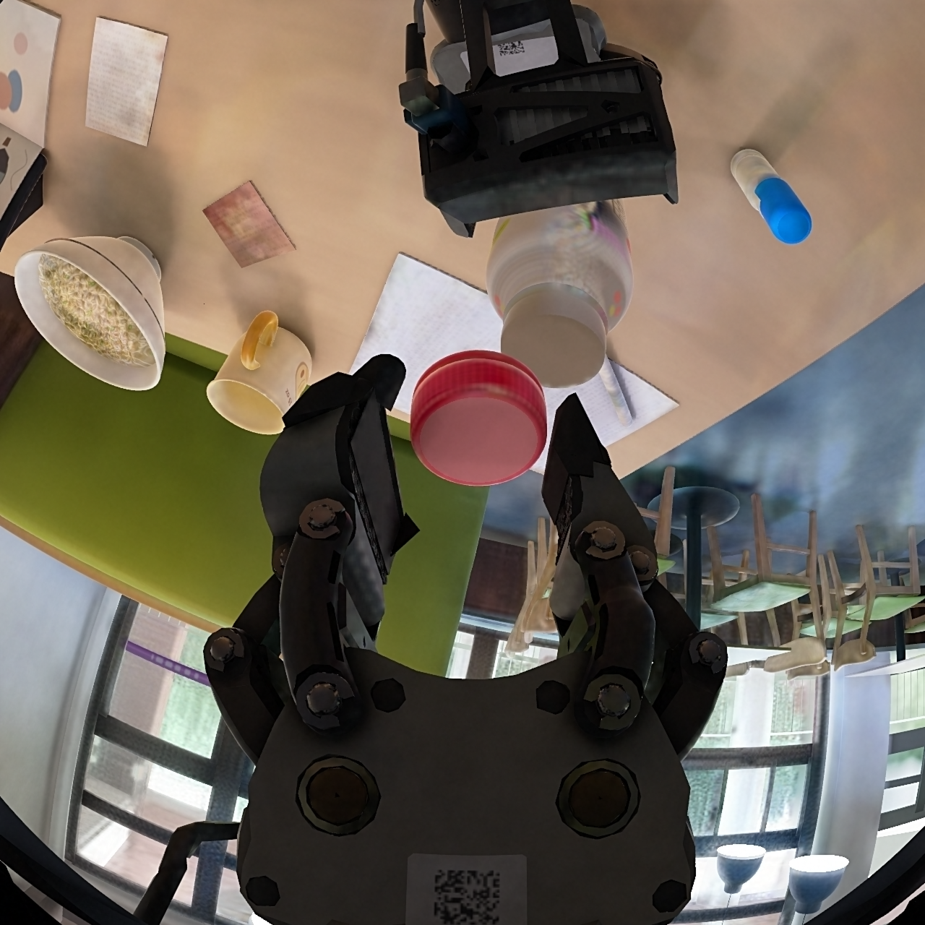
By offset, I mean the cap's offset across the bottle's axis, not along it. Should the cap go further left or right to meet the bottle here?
right
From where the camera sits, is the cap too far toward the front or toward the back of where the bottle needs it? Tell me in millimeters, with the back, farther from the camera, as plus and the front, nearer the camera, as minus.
-2.1 mm
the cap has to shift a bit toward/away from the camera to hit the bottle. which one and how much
away, 2.1 mm
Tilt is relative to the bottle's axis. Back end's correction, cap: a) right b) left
b
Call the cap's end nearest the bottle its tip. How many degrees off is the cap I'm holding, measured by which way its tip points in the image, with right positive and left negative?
-10°
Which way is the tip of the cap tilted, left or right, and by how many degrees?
Left, 10 degrees
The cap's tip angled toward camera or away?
away
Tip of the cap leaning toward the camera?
No
